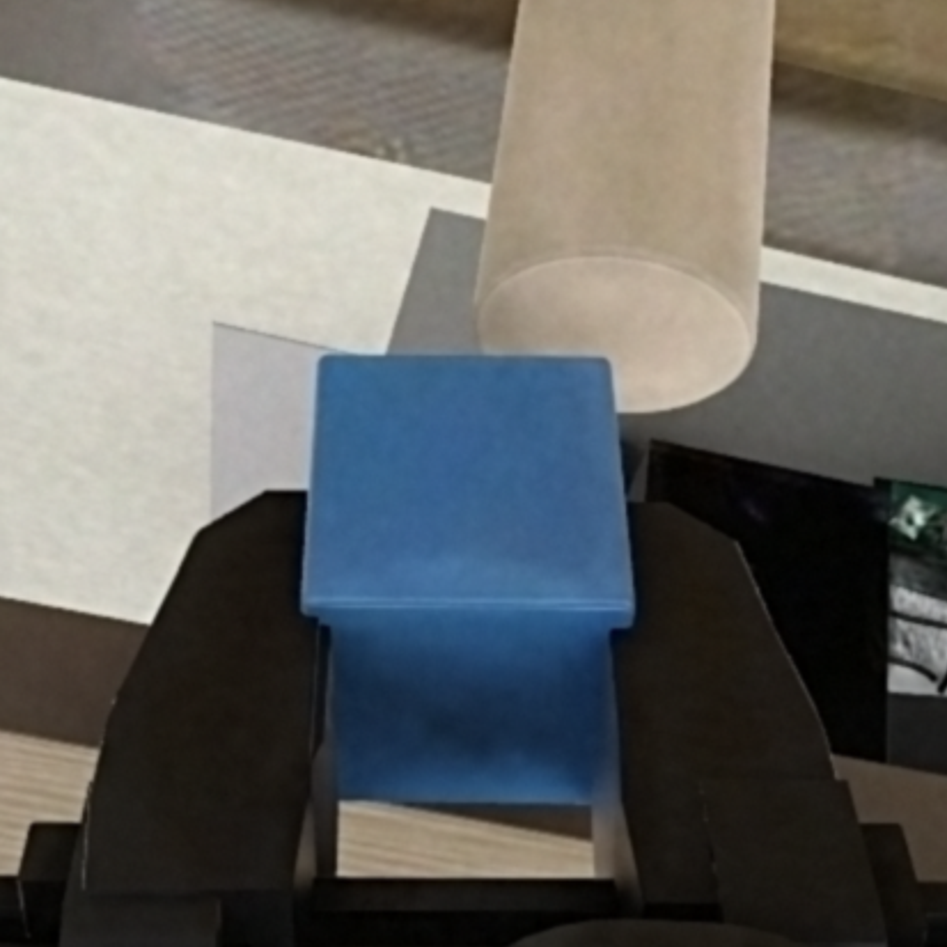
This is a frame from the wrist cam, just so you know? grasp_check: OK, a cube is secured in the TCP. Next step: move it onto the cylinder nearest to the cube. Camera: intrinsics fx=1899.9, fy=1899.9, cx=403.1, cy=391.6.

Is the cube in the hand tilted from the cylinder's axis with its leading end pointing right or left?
left

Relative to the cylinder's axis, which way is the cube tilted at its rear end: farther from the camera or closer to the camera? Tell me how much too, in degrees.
closer, 14 degrees

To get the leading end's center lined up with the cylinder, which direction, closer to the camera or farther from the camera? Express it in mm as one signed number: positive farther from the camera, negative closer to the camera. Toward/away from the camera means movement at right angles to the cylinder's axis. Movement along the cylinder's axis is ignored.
5.8

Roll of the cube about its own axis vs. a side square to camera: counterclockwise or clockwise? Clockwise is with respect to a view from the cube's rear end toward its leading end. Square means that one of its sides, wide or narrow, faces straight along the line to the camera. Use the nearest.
clockwise
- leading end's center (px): (460, 459)
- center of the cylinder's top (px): (611, 340)
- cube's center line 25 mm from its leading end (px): (463, 665)
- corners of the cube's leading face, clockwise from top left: (316, 350), (612, 353), (590, 558), (325, 555)
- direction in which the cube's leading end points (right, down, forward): [0.01, -0.69, 0.72]
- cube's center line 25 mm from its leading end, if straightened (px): (425, 697)
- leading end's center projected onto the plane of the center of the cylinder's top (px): (485, 292)
